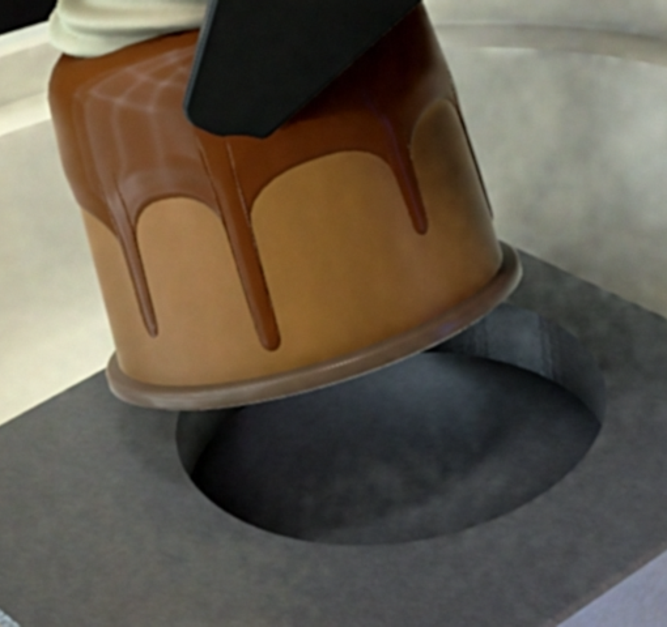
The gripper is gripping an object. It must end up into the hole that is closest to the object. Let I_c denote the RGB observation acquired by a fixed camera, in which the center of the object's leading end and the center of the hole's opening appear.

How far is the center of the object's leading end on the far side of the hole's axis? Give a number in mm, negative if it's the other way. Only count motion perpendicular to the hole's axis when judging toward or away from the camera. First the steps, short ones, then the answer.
Lower end at [315, 329], hole at [388, 408]
Gap along the axis ≈ 14.1 mm
Pushed straight in, it lands at [327, 407]
Its miss has a component of 9.1 px further from the camera
Scale that way ≈ 3.87 px/mm
Offset = 9.1 / 3.87 = 2.4 mm
So: +2.4
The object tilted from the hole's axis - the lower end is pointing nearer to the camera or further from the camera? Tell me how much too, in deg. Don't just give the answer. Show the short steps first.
If it were straight, the object would be seen about 57° from end-on
It's seen about 74° from end-on
Its top leans 74 - 57 = 17° further from the camera, so its lower end points nearer to the camera
So: nearer, 17 deg
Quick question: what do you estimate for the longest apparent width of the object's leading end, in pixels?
427 px
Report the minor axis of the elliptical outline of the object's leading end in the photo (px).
115 px
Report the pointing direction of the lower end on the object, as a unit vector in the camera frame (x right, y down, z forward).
[0.29, 0.92, 0.25]
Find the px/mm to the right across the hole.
6.8
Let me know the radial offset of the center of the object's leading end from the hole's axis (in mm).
9.2 mm
